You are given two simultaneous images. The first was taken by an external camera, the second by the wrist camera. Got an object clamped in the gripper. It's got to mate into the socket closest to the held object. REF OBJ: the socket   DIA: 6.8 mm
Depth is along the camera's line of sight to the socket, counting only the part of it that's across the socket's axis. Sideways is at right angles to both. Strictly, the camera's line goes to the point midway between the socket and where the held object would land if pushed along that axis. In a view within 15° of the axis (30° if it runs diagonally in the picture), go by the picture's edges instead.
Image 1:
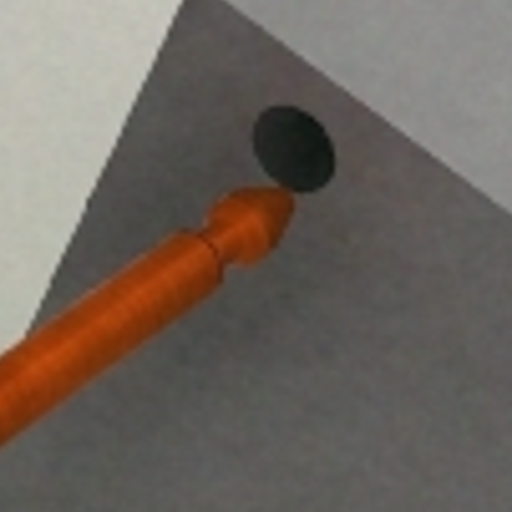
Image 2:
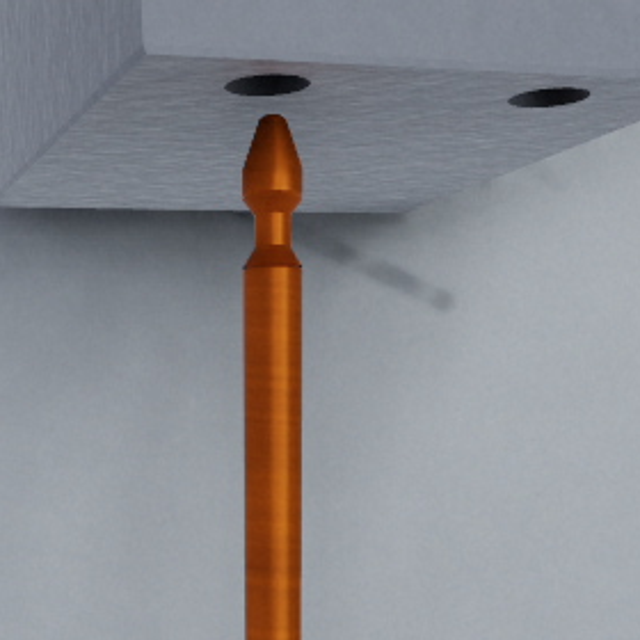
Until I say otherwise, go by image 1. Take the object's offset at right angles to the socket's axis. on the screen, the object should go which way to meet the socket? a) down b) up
b

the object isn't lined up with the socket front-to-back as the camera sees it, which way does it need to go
forward, toward the camera

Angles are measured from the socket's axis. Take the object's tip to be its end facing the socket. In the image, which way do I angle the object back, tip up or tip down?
Tip up
